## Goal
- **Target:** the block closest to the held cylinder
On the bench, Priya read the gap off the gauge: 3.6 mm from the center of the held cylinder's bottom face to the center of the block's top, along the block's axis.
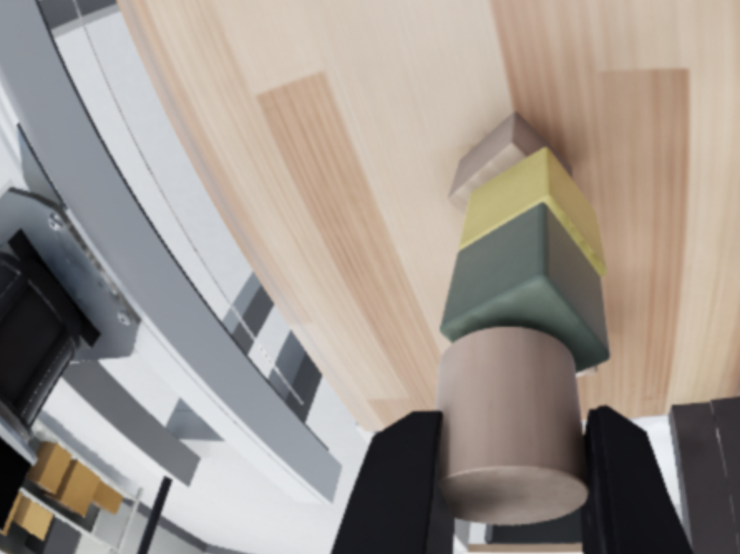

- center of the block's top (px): (527, 348)
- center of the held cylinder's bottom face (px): (506, 372)
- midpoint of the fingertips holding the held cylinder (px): (508, 446)
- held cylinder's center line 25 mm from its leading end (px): (508, 483)
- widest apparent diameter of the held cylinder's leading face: 136 px
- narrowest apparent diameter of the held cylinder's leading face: 81 px
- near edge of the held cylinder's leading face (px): (507, 325)
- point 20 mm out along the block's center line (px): (523, 431)
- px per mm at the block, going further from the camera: 3.2
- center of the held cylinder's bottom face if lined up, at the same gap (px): (526, 361)
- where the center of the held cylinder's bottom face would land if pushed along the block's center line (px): (507, 358)

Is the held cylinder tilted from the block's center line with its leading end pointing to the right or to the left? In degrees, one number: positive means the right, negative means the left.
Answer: -4

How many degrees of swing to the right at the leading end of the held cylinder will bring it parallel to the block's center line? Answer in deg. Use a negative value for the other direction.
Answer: 4

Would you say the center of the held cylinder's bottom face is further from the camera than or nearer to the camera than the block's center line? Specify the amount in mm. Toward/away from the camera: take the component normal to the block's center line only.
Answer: further, 4 mm

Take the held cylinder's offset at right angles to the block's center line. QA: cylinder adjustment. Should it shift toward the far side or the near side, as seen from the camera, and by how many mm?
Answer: Near side, 4 mm
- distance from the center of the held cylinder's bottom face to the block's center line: 5 mm
